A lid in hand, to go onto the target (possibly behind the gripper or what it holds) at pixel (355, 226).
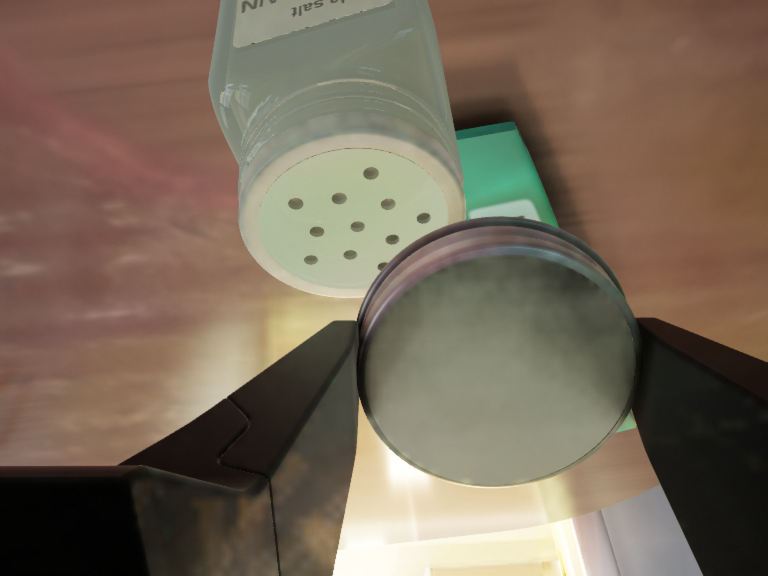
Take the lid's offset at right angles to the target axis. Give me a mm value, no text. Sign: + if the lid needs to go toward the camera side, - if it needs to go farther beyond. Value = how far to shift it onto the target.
12.4
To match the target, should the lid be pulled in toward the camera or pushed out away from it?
Pulled in
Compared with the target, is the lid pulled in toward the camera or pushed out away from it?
Pushed out
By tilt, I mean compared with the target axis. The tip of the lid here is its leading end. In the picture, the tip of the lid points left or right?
right
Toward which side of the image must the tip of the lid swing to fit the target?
Left
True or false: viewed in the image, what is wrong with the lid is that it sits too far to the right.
True
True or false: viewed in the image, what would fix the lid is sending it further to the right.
False
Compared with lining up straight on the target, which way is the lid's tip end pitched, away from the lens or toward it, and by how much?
Away from the lens, 25.9°
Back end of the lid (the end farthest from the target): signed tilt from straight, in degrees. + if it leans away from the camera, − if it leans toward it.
-25.9°
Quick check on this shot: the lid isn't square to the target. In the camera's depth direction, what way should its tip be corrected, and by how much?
Toward the camera, 25.9°
